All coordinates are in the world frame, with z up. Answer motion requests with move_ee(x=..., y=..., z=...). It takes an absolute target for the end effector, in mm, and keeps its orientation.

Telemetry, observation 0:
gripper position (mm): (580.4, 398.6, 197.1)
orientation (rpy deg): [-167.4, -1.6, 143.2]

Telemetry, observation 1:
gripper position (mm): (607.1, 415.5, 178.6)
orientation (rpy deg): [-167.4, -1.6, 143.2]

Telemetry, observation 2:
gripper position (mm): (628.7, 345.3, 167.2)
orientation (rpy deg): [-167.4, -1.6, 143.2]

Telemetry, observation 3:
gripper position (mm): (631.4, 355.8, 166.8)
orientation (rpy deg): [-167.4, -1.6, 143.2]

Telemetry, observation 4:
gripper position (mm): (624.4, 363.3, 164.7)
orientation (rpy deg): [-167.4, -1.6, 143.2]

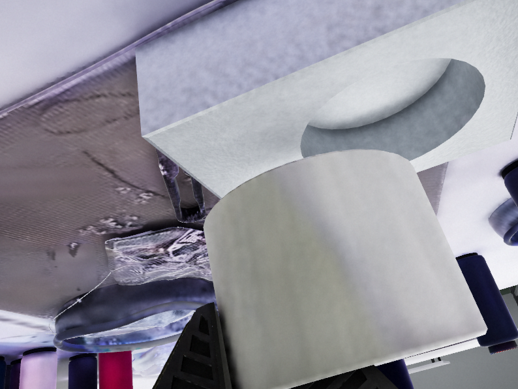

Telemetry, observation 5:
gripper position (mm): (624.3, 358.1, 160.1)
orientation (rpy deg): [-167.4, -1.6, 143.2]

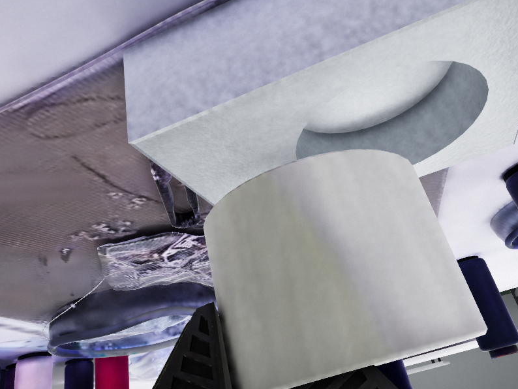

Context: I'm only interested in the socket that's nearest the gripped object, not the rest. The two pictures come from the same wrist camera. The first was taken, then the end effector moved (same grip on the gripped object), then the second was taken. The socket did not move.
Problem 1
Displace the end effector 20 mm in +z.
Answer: move_ee(x=624.3, y=358.1, z=180.1)
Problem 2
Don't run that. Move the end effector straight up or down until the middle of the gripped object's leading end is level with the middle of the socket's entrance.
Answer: move_ee(x=624.3, y=358.1, z=135.8)
